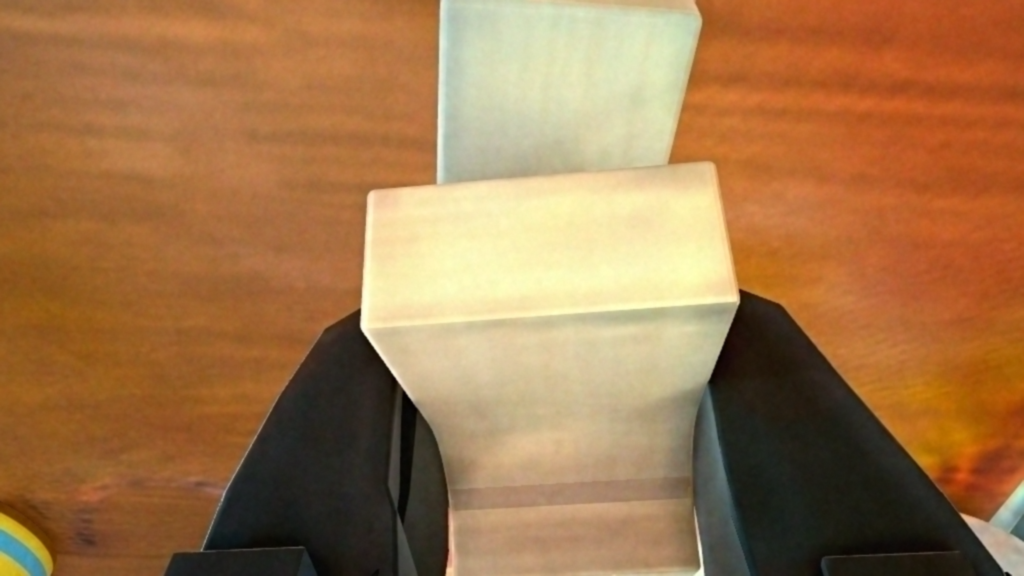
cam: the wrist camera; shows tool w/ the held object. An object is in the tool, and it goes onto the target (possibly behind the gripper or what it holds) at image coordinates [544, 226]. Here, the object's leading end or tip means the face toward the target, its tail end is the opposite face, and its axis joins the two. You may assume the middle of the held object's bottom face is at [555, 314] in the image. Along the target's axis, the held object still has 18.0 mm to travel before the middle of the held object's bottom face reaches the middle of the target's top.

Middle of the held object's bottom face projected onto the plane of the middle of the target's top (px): [550, 225]

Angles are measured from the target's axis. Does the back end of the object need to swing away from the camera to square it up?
No

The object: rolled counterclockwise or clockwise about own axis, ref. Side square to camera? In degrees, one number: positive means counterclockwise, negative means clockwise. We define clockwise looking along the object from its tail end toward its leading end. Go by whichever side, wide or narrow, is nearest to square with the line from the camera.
1
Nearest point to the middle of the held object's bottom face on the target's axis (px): [548, 316]

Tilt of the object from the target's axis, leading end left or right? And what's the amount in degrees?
Left, 1°

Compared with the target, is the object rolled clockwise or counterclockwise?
Counterclockwise
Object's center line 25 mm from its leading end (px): [569, 532]
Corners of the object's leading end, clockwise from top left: [365, 186], [716, 156], [662, 387], [469, 399]
